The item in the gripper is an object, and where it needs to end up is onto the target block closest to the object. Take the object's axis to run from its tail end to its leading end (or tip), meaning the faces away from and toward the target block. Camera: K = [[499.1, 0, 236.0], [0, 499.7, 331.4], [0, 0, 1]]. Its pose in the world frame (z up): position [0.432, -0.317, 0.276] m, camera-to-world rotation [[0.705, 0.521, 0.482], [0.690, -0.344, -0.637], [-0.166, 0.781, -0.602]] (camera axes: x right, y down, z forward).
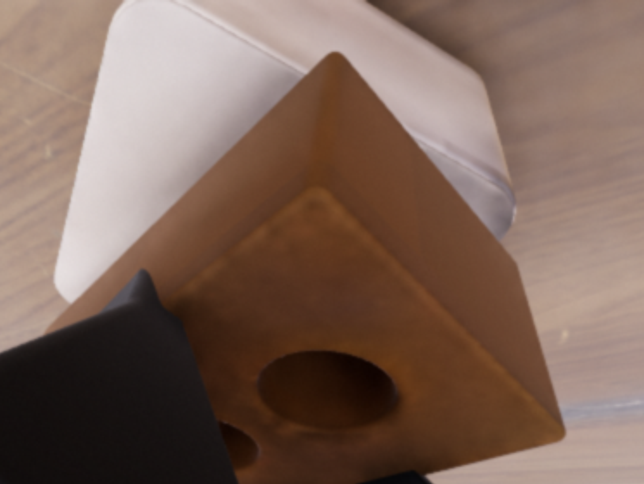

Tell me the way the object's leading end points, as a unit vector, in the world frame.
[0.06, -0.04, -1.00]
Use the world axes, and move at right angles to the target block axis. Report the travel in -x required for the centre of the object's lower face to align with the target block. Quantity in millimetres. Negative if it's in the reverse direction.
-2.0
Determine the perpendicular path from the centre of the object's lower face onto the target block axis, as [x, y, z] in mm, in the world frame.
[2.0, -4.2, 0.0]
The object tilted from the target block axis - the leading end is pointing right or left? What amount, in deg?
1 deg right
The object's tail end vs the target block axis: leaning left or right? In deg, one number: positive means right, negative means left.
-1
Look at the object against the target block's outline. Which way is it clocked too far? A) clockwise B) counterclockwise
A
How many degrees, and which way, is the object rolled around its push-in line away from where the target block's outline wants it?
17° clockwise.
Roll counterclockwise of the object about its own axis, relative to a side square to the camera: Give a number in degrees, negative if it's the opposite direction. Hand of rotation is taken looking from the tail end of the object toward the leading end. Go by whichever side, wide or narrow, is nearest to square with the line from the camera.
-33
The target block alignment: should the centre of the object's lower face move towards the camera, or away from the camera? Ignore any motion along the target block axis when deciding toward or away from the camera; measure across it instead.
Away
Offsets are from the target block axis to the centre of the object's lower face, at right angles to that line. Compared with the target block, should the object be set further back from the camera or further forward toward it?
Further back
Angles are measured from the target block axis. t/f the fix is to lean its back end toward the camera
false
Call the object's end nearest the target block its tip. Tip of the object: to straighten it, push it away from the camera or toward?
Toward
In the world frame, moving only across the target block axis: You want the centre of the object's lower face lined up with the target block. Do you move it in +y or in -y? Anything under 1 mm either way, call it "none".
-y
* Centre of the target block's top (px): (245,263)
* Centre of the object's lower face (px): (240,302)
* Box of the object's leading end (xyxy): [45, 43, 520, 420]
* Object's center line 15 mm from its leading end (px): (228,351)
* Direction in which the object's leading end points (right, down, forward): [0.18, -0.74, 0.65]
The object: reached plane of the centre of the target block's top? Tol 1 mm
No
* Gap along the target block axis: 17.3 mm
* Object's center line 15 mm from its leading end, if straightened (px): (228,354)
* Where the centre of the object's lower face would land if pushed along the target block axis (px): (251,251)
